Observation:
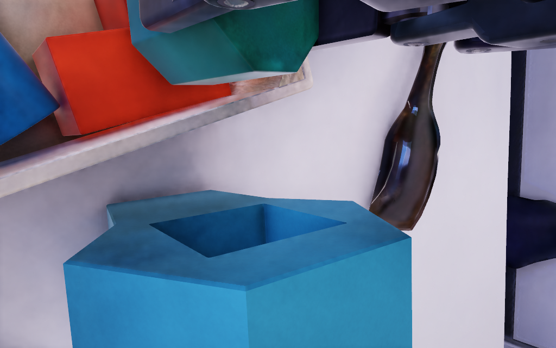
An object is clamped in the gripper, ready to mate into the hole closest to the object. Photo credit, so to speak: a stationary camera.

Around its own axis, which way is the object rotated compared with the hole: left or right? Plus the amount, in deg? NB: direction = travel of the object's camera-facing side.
Right, 10°

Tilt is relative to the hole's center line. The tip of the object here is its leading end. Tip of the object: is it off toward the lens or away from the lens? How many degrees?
Away from the lens, 3°

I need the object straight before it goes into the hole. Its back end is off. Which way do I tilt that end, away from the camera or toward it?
Away from the camera.

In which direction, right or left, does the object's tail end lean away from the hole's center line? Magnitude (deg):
Left, 1°

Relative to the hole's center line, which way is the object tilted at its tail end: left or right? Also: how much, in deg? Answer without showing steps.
Left, 1°

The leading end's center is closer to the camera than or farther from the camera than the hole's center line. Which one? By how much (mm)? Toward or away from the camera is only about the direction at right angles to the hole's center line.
Farther, 2.2 mm

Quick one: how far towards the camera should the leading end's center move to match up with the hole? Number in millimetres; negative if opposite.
2.2

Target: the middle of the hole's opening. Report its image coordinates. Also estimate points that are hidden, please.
x=243, y=223

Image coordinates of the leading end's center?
x=229, y=79

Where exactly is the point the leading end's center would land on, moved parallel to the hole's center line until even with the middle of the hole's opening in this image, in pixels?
x=238, y=222
